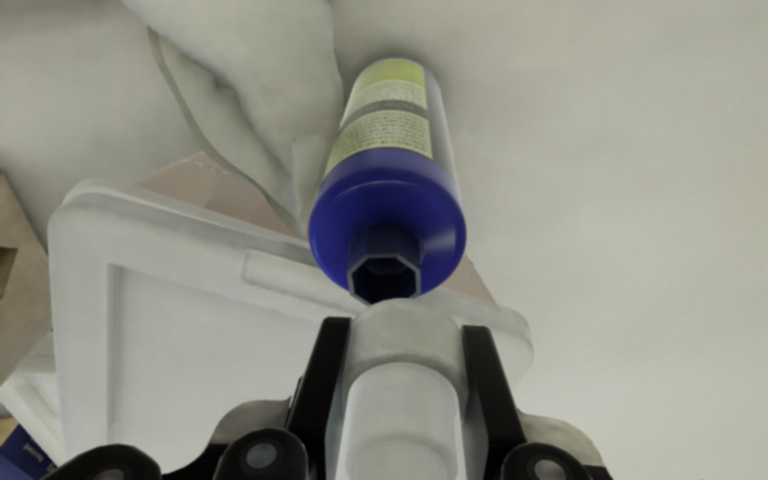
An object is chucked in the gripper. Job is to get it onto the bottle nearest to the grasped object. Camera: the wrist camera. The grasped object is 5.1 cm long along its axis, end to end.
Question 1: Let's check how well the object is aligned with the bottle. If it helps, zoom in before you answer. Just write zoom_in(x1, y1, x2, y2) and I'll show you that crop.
zoom_in(190, 110, 560, 480)
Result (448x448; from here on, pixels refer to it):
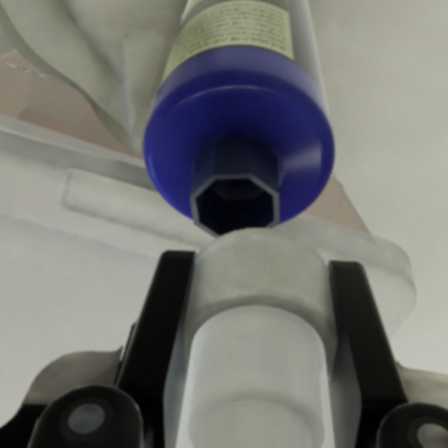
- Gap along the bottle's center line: 24.5 mm
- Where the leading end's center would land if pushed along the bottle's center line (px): (259, 204)

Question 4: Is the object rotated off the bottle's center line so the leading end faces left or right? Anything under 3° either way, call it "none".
none

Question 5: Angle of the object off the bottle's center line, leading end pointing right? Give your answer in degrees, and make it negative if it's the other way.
+1

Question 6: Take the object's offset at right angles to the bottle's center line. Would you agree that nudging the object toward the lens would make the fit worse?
Yes

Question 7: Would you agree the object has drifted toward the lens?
Yes
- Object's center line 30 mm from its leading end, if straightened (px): (258, 440)
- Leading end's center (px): (259, 285)
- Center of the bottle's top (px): (235, 209)
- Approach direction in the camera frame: [0.04, -0.58, 0.82]

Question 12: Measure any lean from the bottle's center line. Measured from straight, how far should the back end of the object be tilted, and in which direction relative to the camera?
7°, away from the camera

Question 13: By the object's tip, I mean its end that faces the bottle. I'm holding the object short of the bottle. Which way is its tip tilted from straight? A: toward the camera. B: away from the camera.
B
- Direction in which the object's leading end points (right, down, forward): [0.06, -0.47, 0.88]
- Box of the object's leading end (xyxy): [188, 227, 331, 337]
